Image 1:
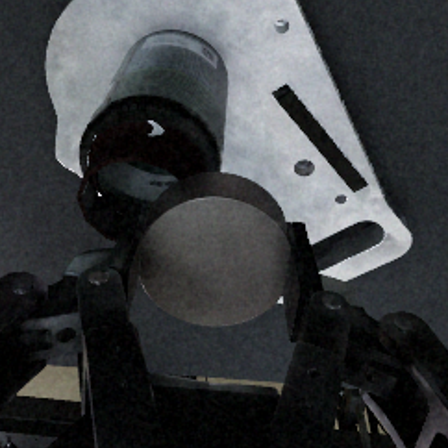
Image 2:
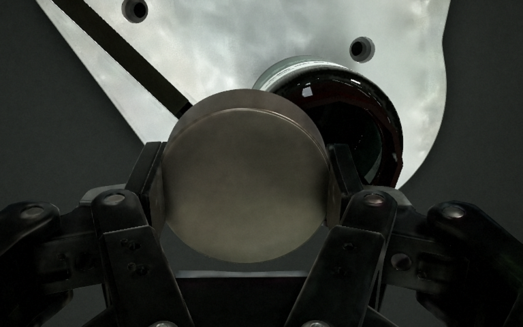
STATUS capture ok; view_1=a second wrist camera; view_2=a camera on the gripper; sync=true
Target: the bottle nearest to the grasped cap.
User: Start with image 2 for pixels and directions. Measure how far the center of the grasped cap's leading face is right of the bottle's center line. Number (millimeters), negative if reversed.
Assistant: -32
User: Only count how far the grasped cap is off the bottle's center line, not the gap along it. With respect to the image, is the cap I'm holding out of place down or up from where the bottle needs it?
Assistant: up
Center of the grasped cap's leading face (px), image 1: (215, 235)
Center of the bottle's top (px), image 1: (137, 205)
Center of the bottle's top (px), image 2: (335, 163)
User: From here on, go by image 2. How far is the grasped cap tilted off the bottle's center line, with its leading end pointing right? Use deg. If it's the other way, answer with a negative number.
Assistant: 2
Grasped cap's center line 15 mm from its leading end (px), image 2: (244, 187)
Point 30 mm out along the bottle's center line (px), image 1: (120, 265)
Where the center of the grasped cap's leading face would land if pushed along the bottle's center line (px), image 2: (245, 159)
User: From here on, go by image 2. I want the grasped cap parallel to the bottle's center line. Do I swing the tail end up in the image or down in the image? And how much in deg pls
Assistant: Up, 12 deg
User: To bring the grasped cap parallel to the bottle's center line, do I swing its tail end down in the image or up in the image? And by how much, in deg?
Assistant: Up, 12 deg
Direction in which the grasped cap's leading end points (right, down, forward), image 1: [0.00, -0.36, 0.93]
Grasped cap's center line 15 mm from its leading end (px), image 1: (215, 260)
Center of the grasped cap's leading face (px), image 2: (245, 166)
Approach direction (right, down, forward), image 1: [0.05, -0.53, 0.84]
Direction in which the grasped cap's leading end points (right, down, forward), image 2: [0.00, -0.43, 0.90]
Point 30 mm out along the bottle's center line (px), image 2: (351, 187)
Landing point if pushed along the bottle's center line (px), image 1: (217, 218)
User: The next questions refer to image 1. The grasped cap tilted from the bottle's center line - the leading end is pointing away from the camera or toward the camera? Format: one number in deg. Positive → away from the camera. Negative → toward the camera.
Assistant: 12
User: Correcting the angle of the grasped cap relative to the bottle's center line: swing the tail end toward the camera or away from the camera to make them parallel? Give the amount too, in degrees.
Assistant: Away, 12 deg
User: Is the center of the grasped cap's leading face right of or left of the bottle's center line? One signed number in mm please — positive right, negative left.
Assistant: 32
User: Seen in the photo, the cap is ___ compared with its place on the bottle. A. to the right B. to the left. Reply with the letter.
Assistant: A
